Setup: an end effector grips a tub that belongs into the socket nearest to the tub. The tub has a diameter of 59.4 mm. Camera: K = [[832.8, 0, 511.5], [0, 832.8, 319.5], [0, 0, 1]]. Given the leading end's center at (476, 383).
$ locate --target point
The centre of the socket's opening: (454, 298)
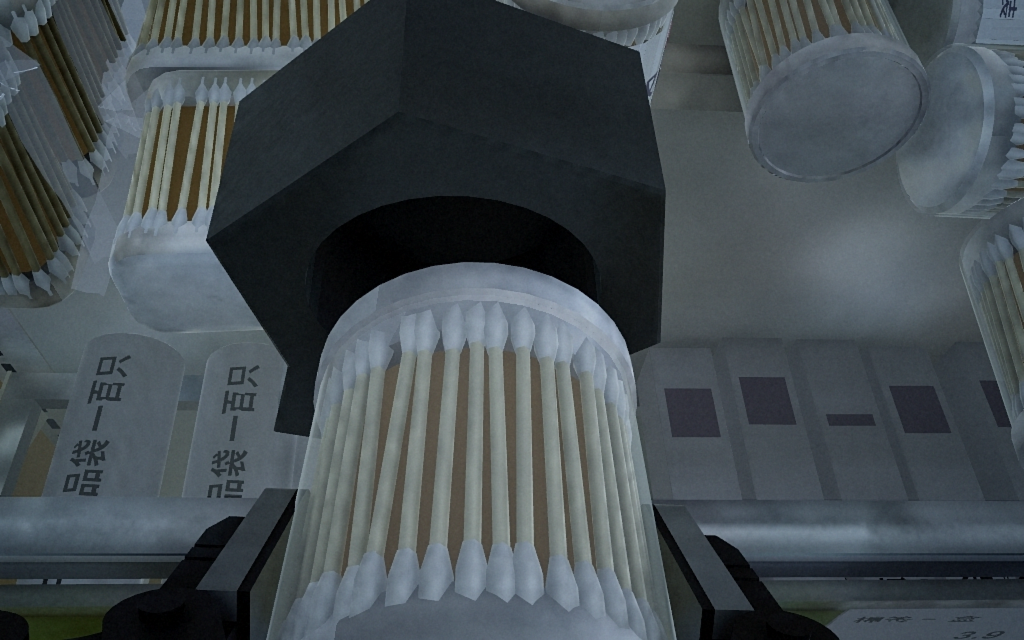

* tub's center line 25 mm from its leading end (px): (475, 487)
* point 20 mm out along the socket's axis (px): (453, 382)
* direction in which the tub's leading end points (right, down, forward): [-0.02, -0.65, 0.76]
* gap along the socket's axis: 20 mm
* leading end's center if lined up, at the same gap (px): (453, 381)
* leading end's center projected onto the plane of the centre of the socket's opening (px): (476, 301)
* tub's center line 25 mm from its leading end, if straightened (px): (477, 505)
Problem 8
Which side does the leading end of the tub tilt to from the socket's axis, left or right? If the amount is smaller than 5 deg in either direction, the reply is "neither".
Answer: neither
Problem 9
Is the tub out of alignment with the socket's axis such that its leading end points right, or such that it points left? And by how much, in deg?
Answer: 1.0 deg right
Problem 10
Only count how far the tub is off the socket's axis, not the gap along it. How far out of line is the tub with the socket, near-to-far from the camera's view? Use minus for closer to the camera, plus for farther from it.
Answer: +1 mm
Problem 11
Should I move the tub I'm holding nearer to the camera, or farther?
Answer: I should move it nearer.
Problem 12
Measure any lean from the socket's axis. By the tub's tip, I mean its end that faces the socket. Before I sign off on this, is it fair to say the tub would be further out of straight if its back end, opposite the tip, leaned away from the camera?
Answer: No
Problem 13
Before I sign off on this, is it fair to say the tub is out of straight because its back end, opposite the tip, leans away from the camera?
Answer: No
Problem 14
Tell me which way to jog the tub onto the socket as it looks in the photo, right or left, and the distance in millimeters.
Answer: Left, 4 millimeters
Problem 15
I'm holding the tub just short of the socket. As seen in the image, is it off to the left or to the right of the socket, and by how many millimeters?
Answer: To the right, 4 mm
